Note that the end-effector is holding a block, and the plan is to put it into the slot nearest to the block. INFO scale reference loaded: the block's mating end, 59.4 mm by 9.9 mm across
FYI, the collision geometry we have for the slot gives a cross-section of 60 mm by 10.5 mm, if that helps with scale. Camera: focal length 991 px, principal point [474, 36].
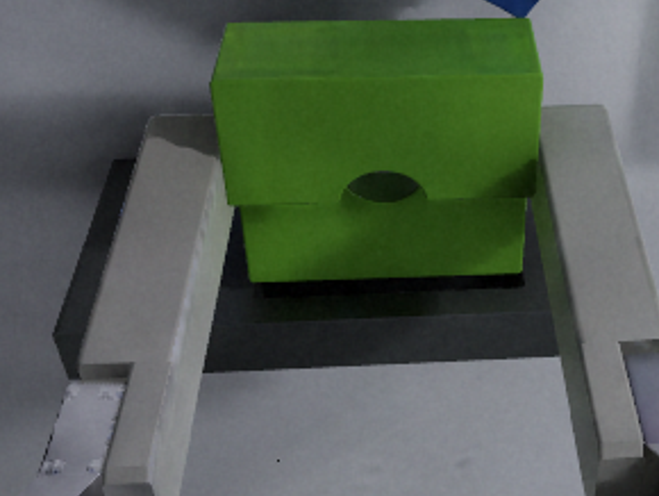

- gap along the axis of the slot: 4.2 mm
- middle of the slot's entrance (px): [390, 274]

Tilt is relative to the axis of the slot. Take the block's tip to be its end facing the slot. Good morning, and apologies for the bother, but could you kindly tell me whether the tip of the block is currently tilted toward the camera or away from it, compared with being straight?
Toward

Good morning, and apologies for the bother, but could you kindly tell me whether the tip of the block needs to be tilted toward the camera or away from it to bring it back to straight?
Away
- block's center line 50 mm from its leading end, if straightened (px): [376, 84]
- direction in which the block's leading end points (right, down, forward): [-0.02, 0.85, 0.53]
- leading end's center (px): [387, 262]
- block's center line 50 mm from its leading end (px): [380, 76]
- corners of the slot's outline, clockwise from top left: [258, 262], [520, 251], [525, 287], [252, 299]
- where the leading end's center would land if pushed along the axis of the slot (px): [388, 274]
